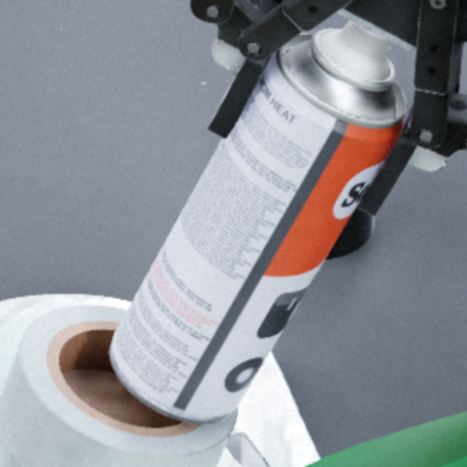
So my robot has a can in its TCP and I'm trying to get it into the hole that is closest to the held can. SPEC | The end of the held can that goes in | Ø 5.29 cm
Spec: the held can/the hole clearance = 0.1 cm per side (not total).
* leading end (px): [172, 376]
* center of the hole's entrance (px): [129, 377]
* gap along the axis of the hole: 3.4 mm
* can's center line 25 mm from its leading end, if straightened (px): [194, 325]
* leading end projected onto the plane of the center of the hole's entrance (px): [169, 383]

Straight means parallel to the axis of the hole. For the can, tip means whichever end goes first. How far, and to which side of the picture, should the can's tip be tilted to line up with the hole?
6° to the right

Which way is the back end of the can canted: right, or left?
It's canted right.

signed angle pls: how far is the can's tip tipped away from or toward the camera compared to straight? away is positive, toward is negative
-2°

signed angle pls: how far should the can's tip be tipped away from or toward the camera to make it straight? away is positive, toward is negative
+2°

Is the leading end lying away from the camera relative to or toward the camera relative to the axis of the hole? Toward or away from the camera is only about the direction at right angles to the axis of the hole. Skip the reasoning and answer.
away

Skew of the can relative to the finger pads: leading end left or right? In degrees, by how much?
0°
